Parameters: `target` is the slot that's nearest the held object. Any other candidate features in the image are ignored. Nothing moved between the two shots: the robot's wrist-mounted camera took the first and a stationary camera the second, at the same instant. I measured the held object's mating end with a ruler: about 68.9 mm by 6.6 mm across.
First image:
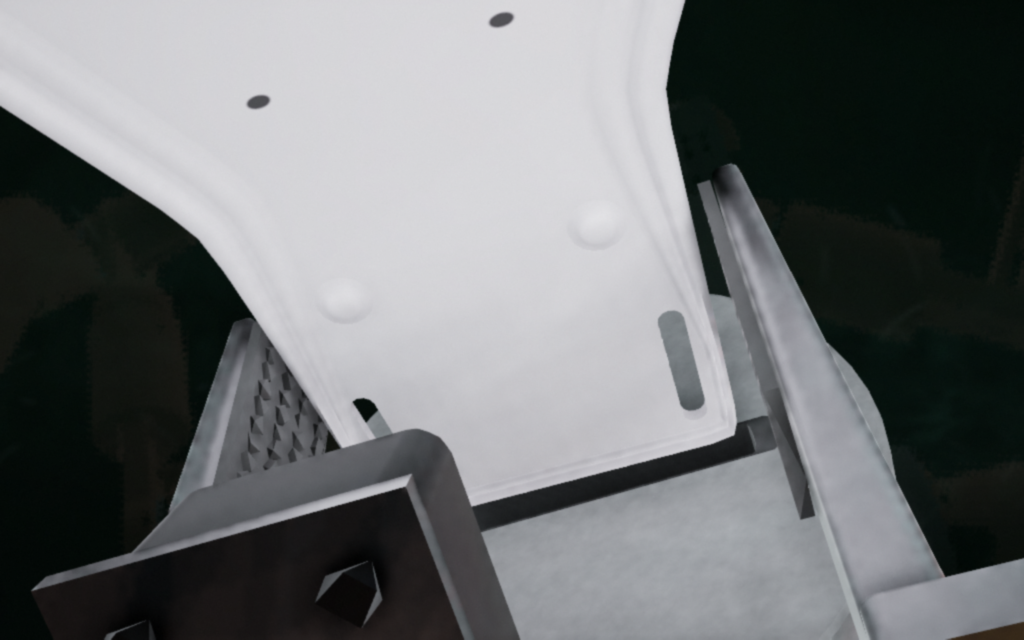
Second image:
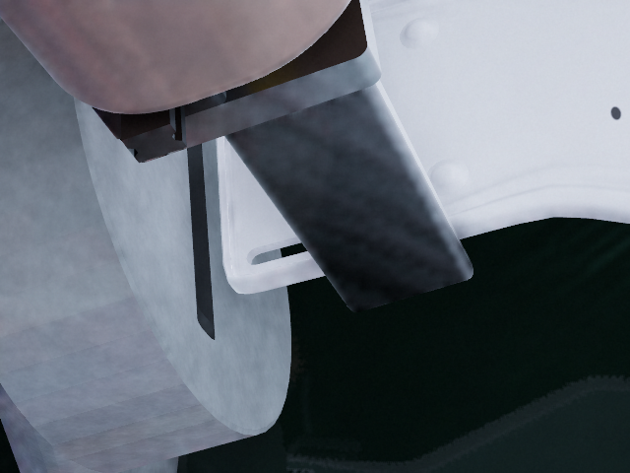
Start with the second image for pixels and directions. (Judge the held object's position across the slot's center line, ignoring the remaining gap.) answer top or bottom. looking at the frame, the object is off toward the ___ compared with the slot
top

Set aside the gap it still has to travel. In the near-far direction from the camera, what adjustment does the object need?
Move it farther from the camera.

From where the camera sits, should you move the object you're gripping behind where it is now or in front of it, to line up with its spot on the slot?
Behind

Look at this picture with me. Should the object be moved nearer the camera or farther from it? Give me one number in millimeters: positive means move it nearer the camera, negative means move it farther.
-1.8 mm
